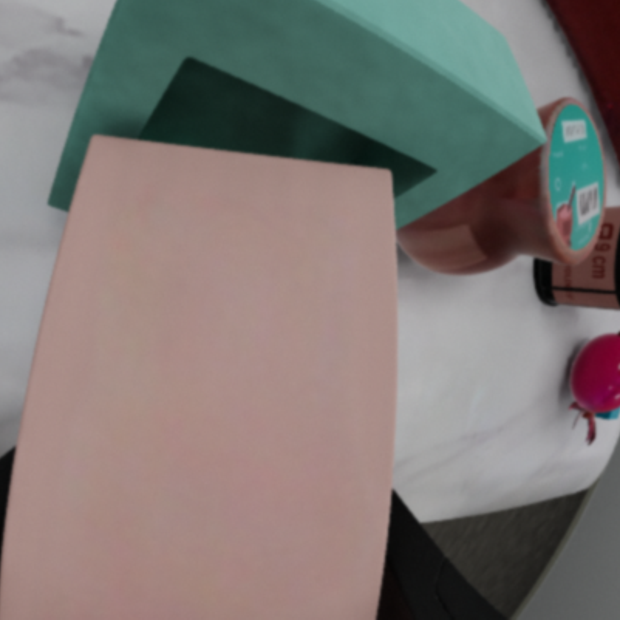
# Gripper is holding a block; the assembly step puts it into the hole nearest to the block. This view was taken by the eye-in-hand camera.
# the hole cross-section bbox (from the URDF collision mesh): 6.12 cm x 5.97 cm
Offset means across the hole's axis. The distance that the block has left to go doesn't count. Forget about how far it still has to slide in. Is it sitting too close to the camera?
No

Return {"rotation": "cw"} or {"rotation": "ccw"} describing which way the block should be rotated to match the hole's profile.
{"rotation": "cw"}

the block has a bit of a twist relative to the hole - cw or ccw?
ccw

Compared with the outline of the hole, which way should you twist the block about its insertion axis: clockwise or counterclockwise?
Twist it clockwise.

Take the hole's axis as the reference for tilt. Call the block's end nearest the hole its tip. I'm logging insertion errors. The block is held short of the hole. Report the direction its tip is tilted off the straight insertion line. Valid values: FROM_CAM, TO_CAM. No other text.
TO_CAM

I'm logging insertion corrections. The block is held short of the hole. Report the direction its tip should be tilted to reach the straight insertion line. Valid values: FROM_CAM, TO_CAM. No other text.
FROM_CAM

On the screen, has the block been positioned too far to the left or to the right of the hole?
It has been positioned too far to the left.

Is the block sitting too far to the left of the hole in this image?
Yes
